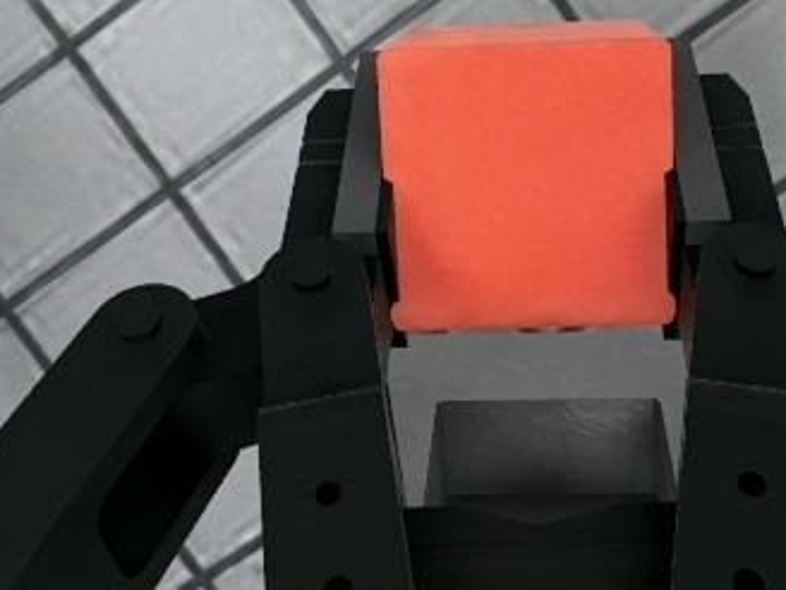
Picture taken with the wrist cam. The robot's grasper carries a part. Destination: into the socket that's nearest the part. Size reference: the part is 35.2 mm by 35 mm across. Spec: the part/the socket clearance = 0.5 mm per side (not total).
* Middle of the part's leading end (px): [532, 288]
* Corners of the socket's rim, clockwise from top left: [436, 400], [659, 397], [689, 554], [416, 555]
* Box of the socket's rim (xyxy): [416, 397, 689, 555]
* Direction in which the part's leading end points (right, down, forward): [0.04, 0.99, 0.16]

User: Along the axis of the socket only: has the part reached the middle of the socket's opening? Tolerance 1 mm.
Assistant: No
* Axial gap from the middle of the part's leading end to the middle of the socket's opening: 30.1 mm
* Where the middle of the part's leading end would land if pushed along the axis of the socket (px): [537, 469]
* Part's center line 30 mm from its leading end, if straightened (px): [526, 82]

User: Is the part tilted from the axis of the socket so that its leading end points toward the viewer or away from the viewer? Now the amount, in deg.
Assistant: Toward, 11°

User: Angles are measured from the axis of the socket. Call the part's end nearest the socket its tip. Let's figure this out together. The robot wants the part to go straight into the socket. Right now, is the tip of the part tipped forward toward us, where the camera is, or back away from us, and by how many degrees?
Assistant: Forward toward us, 11 degrees.
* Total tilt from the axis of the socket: 11°
